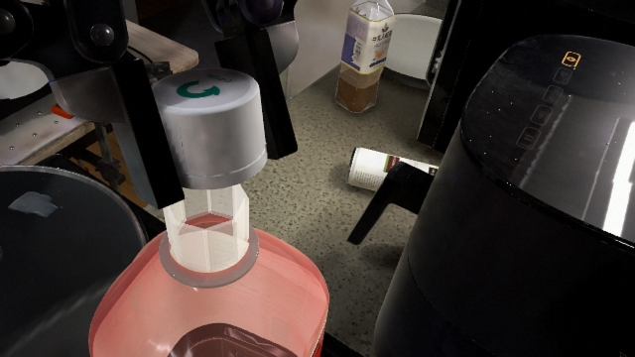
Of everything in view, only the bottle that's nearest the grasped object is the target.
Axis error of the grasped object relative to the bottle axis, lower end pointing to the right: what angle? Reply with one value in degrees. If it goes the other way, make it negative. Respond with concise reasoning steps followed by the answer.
Lower end at (213, 159)
20 mm back along its center line: (204, 97)
If it were straight, that would be at (210, 104)
The difference has a component of 6.3 px to the left
At about 3.79 px/mm, that's 6.3 / 3.79 = 1.7 mm
Its back end leans asin(1.7 / 20) = 5° that way, so its lower end points to the right
=> 5
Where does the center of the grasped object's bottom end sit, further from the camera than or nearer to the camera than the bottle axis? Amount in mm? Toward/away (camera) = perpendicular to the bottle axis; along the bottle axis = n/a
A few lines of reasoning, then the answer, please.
Lower end at (213, 159), bottle at (205, 199)
Gap along the axis ≈ 13.8 mm
Pushed straight on, it lands at (215, 192)
Its miss has a component of 6.7 px further from the camera
Scale that way ≈ 2.33 px/mm
Offset = 6.7 / 2.33 = 2.9 mm
=> further, 2.9 mm
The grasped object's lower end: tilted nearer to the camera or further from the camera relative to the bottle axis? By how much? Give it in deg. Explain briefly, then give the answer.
If it were straight, the grasped object would be seen about 48° from end-on
It's seen about 59° from end-on
Its back end leans 59 - 48 = 11° further from the camera, so its lower end points nearer to the camera
=> nearer, 11°
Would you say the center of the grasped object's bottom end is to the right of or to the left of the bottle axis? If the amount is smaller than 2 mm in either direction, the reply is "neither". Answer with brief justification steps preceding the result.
Lower end at (213, 159), bottle at (205, 199)
Gap along the axis ≈ 13.8 mm
Pushed straight on, it lands at (215, 192)
Its miss has a component of 10.4 px to the right
Scale that way ≈ 3.29 px/mm
Offset = 10.4 / 3.29 = 3.2 mm
=> right
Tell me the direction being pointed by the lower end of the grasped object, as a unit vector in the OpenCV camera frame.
[0.01, 0.83, 0.56]
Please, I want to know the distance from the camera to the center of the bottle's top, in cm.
15.8 cm
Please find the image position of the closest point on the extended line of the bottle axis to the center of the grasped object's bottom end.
(203, 167)
